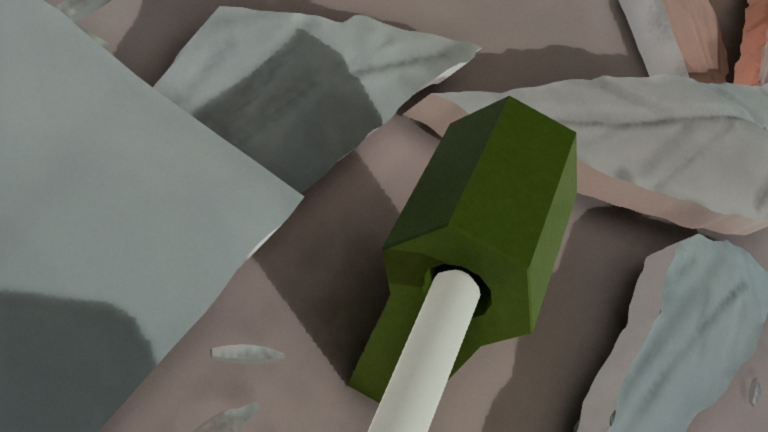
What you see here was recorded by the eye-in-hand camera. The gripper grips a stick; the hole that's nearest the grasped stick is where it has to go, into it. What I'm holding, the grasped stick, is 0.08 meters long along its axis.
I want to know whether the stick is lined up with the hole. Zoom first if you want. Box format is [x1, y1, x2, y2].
[290, 92, 630, 432]
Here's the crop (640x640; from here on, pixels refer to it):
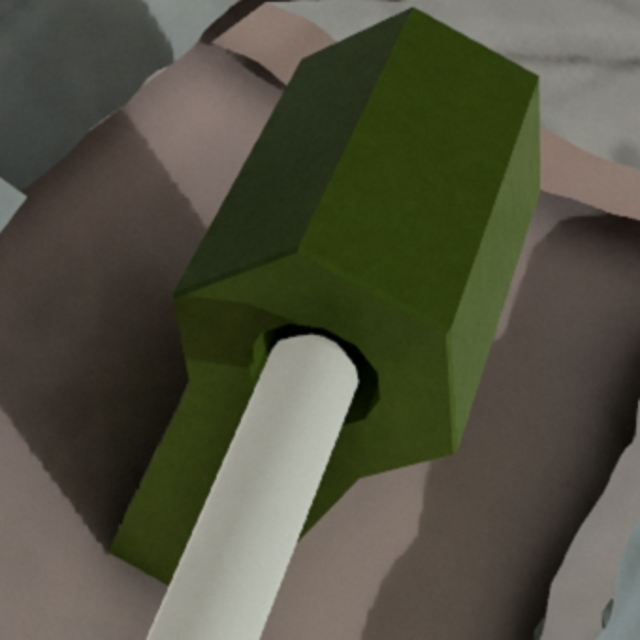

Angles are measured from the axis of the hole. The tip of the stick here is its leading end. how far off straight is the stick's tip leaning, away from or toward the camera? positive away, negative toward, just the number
-9°

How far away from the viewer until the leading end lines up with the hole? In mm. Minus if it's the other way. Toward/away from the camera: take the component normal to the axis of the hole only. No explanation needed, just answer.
3.5

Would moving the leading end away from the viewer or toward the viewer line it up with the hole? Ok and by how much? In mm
3.5 mm away

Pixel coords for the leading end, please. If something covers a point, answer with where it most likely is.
(320, 351)

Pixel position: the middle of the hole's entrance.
(313, 376)

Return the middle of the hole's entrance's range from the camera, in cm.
12.7 cm

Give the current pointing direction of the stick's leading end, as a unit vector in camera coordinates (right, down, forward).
[0.37, -0.72, 0.59]

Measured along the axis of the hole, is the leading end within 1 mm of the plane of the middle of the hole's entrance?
Yes

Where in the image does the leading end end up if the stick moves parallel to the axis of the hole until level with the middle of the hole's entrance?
(323, 346)

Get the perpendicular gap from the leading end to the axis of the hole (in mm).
3.5

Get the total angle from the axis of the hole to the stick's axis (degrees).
9
